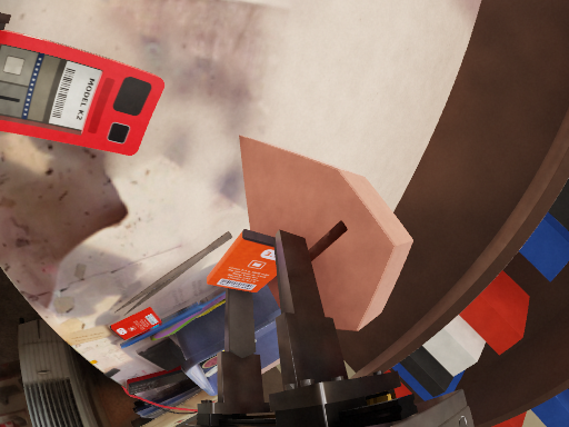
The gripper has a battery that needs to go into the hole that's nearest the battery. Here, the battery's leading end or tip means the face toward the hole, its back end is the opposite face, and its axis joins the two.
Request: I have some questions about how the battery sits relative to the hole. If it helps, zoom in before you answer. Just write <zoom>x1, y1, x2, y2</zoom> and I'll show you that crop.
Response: <zoom>180, 160, 370, 350</zoom>
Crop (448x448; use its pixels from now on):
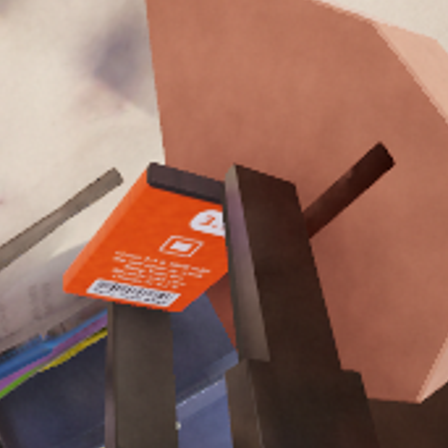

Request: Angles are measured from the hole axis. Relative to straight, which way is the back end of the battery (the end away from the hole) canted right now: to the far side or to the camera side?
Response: Far side

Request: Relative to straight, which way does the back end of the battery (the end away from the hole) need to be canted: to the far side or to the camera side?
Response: Camera side

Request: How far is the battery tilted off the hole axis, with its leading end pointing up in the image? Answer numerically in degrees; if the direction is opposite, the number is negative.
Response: -19.5

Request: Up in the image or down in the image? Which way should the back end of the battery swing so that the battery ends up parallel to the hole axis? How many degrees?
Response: 19.5 deg down

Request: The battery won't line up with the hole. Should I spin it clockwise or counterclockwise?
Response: Spin it 3.1° counterclockwise.

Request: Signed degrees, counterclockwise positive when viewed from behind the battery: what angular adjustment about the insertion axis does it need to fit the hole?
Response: +3.1

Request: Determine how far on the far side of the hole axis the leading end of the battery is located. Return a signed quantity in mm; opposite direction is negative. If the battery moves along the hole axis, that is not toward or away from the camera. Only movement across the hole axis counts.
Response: 23.4

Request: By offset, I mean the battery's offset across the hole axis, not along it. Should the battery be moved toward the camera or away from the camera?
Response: toward the camera

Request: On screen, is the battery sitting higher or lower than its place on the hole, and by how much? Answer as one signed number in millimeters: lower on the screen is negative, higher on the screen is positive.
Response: -5.5 mm

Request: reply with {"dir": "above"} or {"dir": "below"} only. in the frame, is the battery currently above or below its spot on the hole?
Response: {"dir": "below"}
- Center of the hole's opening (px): [309, 222]
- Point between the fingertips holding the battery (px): [189, 253]
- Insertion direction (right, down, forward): [0.67, 0.01, 0.74]
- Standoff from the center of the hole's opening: 4.6 mm
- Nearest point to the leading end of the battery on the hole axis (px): [296, 225]
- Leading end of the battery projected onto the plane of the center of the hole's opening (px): [240, 259]
